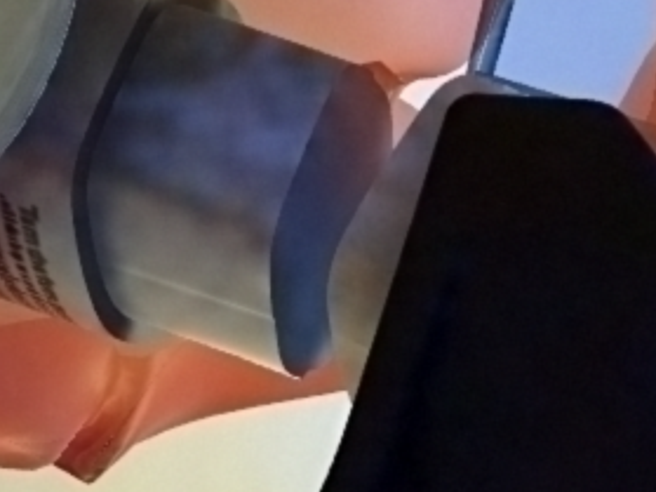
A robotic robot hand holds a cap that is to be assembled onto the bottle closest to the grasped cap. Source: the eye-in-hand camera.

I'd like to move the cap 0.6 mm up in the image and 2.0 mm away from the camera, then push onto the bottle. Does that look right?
No. Tilt the cap's back end 6.1 degrees up in the image and 16.9 degrees away from the camera, pivoting on its leading end. Then make that move, and push it straight on.
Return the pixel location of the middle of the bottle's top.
[337, 231]
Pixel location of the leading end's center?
[468, 283]
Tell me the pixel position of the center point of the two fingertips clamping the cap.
[599, 228]
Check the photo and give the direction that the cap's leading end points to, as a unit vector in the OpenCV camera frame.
[-0.80, -0.39, 0.46]
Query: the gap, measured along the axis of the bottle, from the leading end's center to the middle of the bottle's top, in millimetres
12.5
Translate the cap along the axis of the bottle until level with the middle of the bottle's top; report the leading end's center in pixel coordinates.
[330, 235]
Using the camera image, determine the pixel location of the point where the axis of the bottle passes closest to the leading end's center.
[473, 278]
